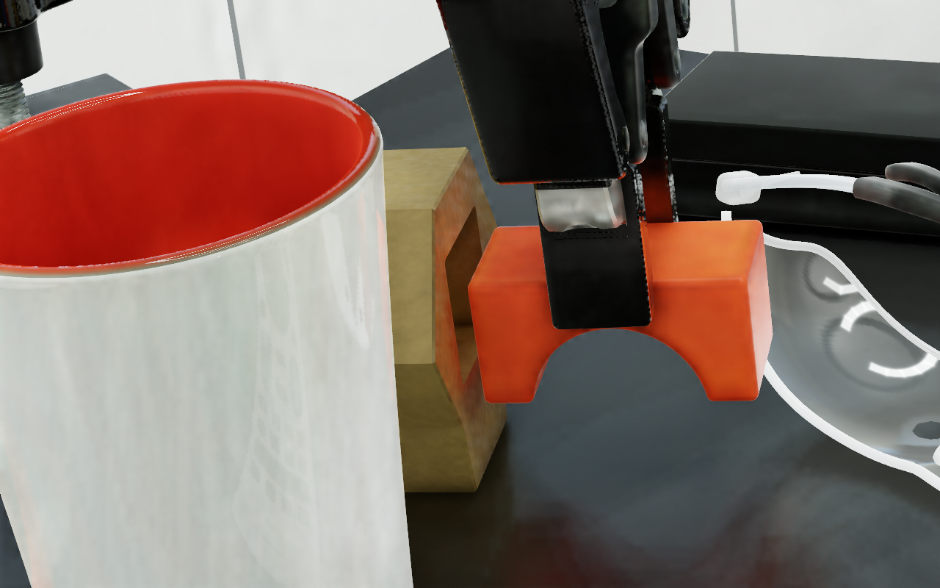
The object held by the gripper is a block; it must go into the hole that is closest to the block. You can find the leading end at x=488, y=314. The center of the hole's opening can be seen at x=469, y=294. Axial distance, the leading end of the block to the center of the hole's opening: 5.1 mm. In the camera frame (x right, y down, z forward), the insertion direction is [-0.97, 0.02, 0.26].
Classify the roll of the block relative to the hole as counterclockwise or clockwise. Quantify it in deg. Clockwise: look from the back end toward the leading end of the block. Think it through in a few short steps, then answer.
Across its leading end, its midline runs from x=479, y=254 to x=497, y=372
Matched to the hole, that would run from x=480, y=253 to x=497, y=373
So it's rolled about 1° counterclockwise
Answer: 1 deg counterclockwise

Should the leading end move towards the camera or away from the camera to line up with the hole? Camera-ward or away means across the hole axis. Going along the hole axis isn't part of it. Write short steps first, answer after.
Leading end at x=488, y=314, hole at x=469, y=294
Gap along the axis ≈ 5.1 mm
Pushed straight in, it lands at x=466, y=314
Its miss has a component of 2.7 px towards the camera
Scale that way ≈ 1.15 px/mm
Offset = 2.7 / 1.15 = 2.3 mm
Answer: Away

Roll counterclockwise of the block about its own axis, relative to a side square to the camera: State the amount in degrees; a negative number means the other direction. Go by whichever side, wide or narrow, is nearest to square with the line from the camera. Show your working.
Across its leading end, its midline runs from x=479, y=254 to x=497, y=372
Square to the camera, that would run from x=487, y=247 to x=490, y=381
So it's rolled about 28° counterclockwise
Answer: +28

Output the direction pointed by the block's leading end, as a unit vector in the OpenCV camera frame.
[-0.97, 0.02, 0.25]
